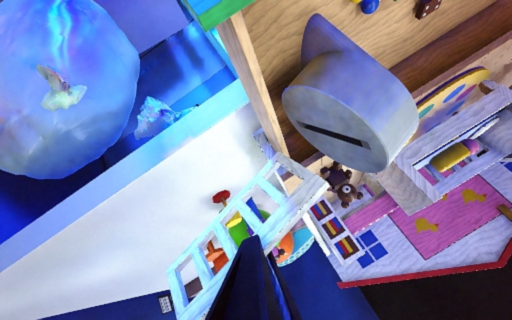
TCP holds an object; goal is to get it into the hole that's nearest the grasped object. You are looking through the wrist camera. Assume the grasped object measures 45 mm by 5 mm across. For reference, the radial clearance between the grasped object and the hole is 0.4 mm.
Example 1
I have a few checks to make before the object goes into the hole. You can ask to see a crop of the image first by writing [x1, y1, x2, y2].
[130, 30, 420, 320]
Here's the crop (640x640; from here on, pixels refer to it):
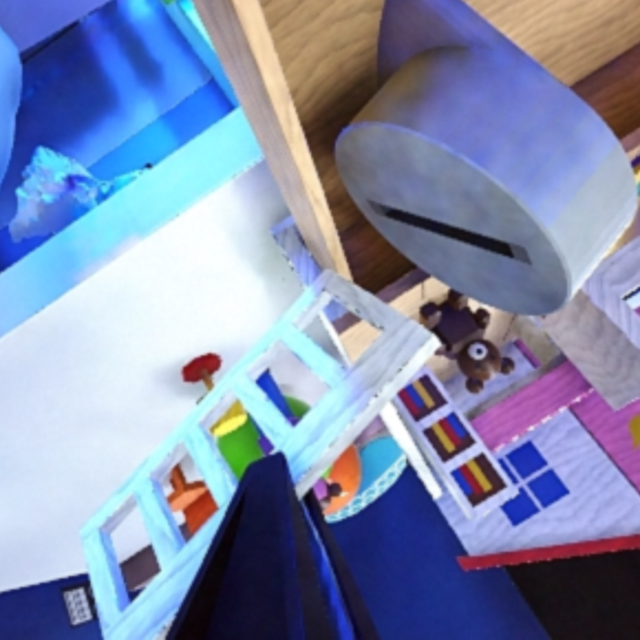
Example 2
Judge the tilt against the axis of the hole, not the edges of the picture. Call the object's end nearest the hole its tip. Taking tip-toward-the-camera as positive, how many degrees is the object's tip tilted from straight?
3 degrees
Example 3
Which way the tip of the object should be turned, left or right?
It should be turned to the left.
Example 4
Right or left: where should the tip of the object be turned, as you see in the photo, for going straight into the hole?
left
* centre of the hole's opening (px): (438, 227)
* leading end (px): (378, 301)
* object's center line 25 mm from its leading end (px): (313, 370)
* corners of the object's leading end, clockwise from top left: (327, 266), (434, 332), (442, 344), (335, 276)
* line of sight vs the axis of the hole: 67°
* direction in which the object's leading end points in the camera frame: [0.69, -0.72, 0.07]
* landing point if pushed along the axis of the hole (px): (439, 228)
